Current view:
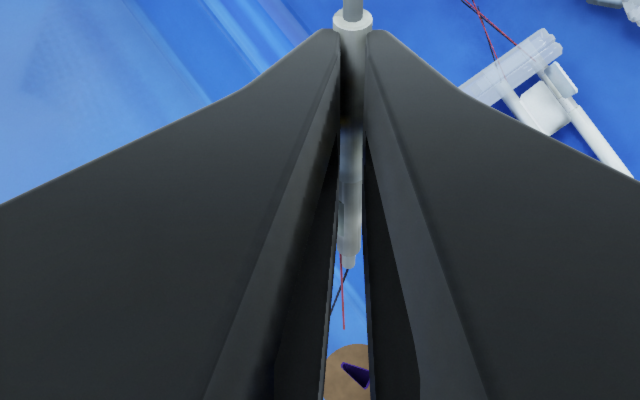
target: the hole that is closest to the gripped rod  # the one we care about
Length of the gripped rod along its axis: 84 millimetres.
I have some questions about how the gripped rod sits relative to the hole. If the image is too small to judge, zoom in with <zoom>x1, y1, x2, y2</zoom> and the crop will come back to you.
<zoom>220, 210, 410, 400</zoom>
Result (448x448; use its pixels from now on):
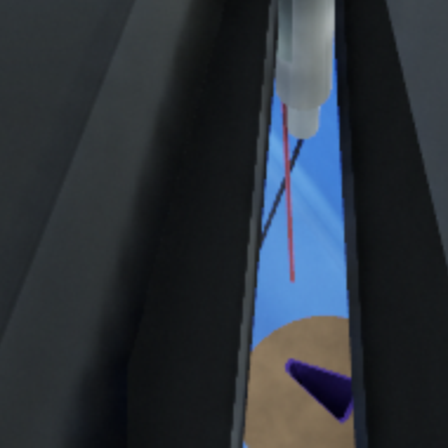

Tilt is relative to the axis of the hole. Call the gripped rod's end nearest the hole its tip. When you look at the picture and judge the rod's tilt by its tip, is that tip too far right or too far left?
The tip is too far left.

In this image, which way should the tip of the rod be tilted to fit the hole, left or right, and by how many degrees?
Right, 11 degrees

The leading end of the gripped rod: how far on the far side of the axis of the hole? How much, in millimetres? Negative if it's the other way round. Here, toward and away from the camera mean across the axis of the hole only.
6.9

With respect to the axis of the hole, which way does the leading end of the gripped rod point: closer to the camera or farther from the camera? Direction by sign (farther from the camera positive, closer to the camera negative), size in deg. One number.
8

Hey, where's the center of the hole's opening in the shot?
(316, 390)

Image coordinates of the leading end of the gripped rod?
(272, 273)

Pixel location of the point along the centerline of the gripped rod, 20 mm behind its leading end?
(271, 149)

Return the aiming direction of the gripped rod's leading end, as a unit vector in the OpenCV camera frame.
[0.02, 0.64, 0.77]

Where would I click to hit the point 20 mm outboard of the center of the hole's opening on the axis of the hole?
(265, 273)

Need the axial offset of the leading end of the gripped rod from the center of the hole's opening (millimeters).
9.8 mm

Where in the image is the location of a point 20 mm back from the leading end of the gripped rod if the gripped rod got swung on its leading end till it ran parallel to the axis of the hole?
(216, 142)

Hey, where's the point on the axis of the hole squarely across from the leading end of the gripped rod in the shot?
(292, 336)

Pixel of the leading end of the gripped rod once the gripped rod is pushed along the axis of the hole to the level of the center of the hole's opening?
(296, 328)

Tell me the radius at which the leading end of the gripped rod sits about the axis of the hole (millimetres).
7.0 mm
